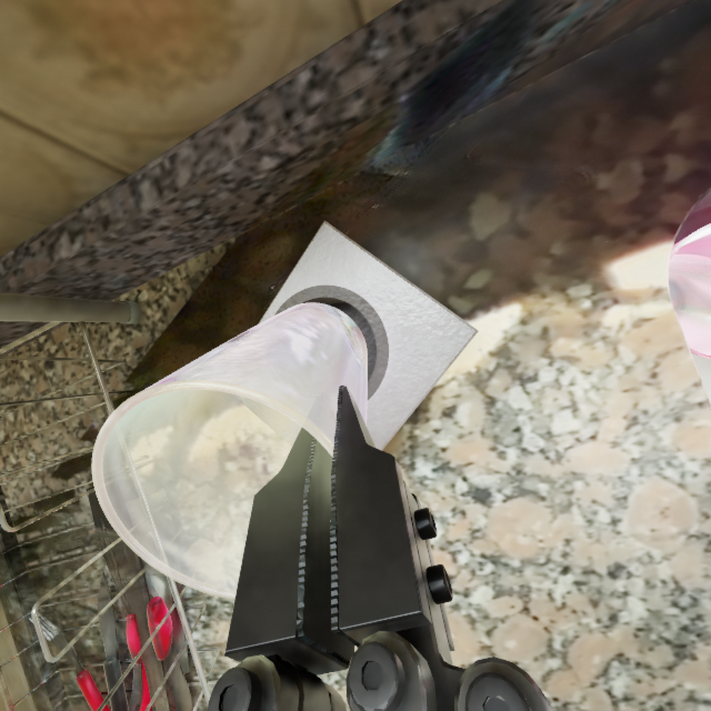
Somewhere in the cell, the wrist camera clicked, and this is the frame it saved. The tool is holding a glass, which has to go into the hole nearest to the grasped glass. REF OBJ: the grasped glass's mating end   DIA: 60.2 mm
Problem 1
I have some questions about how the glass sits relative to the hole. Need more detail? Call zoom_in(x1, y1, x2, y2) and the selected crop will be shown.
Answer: zoom_in(60, 150, 500, 590)
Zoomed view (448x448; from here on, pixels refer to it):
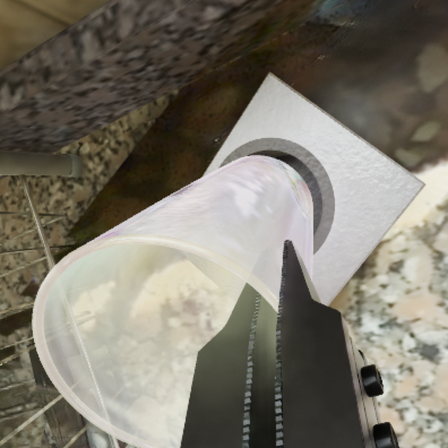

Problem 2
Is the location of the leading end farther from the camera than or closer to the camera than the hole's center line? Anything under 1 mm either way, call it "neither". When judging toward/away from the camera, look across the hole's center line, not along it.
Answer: neither

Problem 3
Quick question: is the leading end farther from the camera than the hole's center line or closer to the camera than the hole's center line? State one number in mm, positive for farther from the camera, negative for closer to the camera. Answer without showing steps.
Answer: -0.4

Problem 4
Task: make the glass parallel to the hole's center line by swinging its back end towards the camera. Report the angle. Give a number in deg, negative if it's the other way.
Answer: -6

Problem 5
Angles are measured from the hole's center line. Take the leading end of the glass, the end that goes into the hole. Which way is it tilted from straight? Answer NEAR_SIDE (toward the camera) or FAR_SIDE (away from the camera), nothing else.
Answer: FAR_SIDE

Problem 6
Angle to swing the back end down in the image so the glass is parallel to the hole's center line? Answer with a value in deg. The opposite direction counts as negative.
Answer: -18

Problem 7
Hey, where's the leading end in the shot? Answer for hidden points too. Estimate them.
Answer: (261, 205)

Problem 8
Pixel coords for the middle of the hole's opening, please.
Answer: (269, 204)

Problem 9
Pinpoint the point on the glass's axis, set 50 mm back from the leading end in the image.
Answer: (235, 248)

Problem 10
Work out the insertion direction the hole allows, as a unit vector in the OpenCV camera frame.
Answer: [0.26, -0.06, 0.96]

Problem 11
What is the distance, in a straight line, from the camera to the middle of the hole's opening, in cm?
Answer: 20.1 cm

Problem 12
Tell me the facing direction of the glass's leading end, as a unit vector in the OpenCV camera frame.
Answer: [0.11, -0.36, 0.93]

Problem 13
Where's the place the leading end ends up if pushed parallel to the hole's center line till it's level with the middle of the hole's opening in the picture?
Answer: (269, 204)

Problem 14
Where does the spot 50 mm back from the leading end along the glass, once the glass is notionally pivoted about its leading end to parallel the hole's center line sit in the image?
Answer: (215, 212)

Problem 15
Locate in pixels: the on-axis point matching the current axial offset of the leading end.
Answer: (261, 206)
